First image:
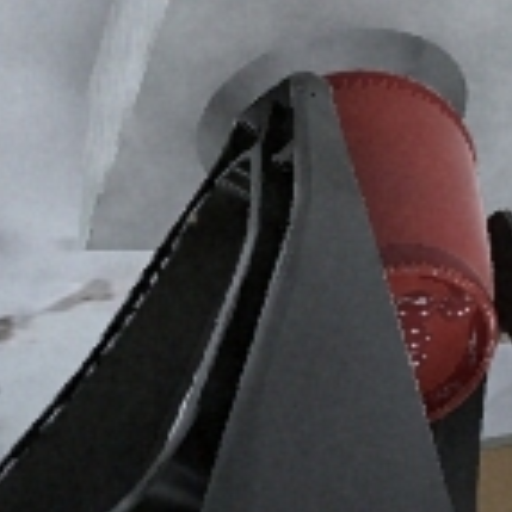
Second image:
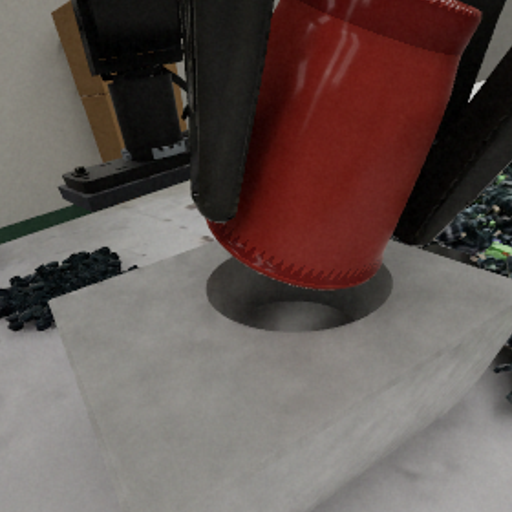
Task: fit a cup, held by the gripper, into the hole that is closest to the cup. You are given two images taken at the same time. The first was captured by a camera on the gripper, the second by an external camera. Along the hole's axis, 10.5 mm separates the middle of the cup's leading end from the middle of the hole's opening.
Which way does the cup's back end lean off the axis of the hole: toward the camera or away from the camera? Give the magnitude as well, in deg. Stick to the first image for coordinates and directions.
20° toward
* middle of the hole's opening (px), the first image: [336, 126]
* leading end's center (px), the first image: [347, 186]
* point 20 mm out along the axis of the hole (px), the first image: [364, 240]
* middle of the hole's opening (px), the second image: [294, 277]
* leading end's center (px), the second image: [294, 229]
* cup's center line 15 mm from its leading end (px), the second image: [326, 143]
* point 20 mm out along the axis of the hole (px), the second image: [299, 176]
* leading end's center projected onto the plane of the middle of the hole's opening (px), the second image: [292, 276]
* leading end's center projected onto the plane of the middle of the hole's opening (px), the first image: [334, 129]
